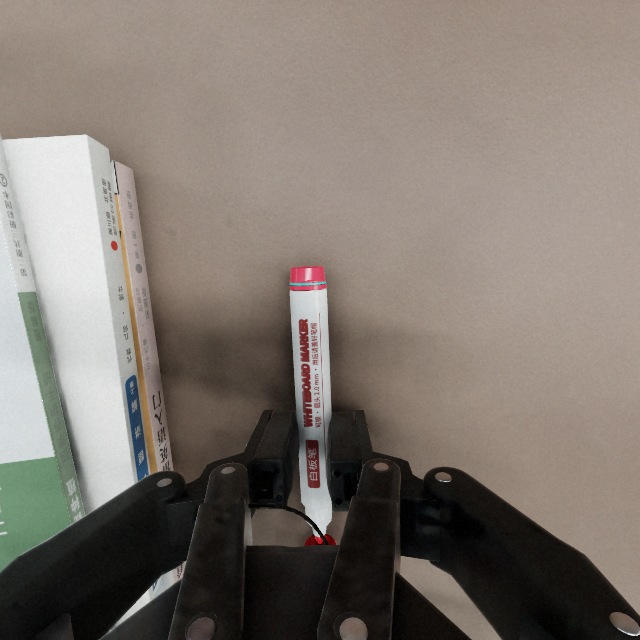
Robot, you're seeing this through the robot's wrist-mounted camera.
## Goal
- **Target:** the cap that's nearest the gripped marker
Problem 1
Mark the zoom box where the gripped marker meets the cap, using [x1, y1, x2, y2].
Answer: [280, 490, 380, 590]
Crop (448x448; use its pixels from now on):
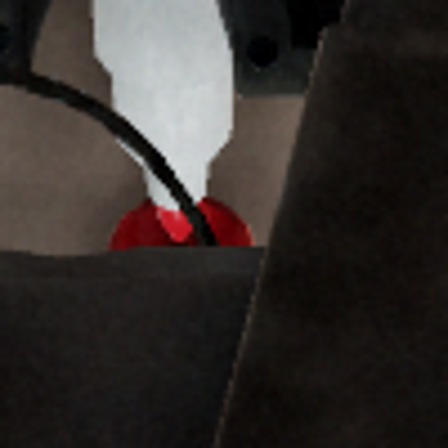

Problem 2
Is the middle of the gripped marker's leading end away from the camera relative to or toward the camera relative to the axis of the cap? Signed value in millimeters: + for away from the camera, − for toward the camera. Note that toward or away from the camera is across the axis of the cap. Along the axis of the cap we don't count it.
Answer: -1.6

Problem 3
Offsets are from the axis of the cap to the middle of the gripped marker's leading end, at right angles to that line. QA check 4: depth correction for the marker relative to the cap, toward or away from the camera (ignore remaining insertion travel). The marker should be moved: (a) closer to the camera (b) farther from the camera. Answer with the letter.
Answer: b

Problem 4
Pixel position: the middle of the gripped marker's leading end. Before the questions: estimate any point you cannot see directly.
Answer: [179, 236]

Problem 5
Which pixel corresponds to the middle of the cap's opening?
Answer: [180, 244]

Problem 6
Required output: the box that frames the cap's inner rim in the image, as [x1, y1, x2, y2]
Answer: [119, 200, 240, 292]

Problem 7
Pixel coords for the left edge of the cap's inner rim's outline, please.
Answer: [119, 248]

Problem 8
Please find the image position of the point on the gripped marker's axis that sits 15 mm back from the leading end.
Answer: [173, 116]

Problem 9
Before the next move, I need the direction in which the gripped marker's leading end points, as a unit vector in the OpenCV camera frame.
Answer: [0.04, 0.98, 0.17]

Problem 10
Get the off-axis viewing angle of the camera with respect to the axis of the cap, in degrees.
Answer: 50°

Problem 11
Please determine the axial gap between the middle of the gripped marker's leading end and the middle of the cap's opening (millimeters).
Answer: 2.4 mm

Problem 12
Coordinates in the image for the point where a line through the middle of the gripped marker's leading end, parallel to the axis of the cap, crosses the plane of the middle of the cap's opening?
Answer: [180, 255]

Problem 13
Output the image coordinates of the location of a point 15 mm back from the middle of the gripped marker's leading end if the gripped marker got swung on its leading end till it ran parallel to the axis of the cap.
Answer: [173, 115]
